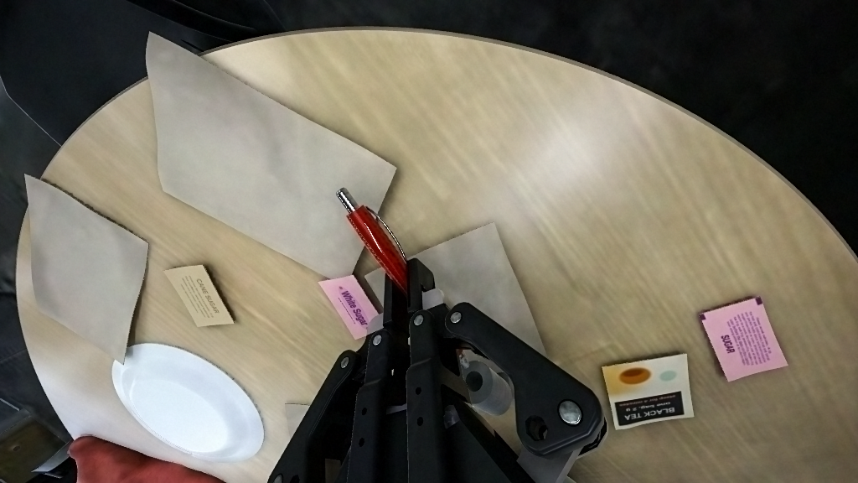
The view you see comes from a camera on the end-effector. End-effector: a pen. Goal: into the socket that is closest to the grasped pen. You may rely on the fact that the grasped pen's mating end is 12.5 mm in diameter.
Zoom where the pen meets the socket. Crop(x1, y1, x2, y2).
crop(430, 330, 530, 430)
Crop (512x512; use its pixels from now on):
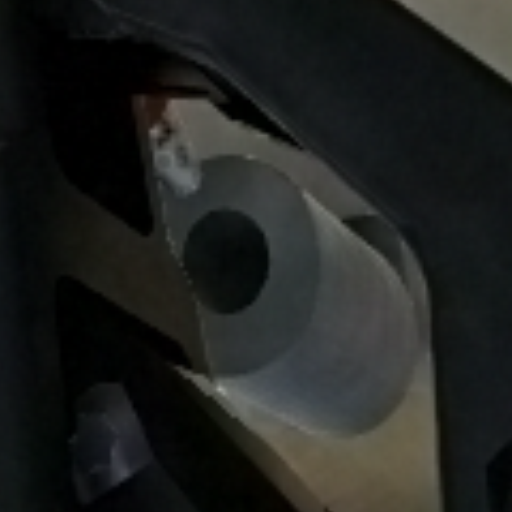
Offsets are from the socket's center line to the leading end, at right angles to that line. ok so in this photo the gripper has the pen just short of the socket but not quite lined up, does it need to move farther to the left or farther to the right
farther to the left
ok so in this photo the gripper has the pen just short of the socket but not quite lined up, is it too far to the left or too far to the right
too far to the right
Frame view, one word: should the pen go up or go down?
down
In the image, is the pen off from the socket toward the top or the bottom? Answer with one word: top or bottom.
top
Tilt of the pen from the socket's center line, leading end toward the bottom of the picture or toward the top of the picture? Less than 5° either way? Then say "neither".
Down
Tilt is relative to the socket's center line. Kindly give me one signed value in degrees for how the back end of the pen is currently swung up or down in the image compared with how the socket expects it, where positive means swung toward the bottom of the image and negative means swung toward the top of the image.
-20°
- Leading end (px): (188, 183)
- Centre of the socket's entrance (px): (224, 260)
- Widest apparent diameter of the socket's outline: 106 px
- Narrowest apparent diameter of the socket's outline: 88 px
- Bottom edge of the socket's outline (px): (230, 314)
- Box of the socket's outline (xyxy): [181, 208, 269, 314]
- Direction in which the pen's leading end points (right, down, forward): [0.51, 0.80, 0.31]
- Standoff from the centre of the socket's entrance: 16.8 mm
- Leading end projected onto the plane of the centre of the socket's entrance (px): (240, 221)
